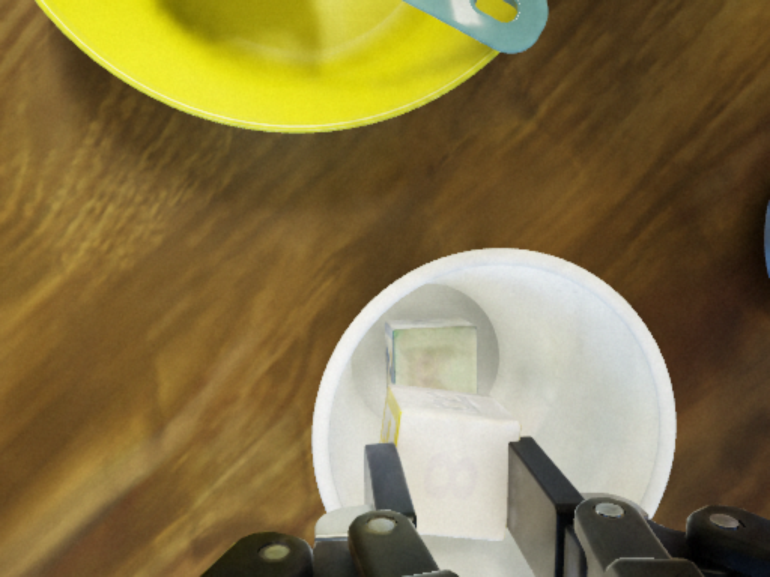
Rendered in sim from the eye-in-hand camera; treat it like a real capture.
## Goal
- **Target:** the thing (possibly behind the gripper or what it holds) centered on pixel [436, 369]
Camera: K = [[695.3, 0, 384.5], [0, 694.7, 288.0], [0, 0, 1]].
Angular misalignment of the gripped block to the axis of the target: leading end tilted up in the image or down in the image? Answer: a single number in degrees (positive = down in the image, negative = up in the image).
-1
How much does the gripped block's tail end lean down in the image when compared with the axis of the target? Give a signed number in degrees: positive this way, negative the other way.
1
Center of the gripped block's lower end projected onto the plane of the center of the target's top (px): (406, 396)
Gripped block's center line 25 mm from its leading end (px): (450, 472)
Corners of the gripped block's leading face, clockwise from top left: (387, 382), (492, 394), (476, 496), (372, 487)
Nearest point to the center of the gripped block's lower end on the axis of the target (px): (470, 405)
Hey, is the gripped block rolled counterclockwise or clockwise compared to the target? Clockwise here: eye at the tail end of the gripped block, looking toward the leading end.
Clockwise
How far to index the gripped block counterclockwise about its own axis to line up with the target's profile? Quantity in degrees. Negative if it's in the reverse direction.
9
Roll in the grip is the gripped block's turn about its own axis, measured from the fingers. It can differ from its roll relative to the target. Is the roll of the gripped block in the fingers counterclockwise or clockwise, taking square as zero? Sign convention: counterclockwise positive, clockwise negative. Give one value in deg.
-9
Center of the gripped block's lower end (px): (432, 440)
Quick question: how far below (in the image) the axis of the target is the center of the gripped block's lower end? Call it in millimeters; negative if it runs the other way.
9.4
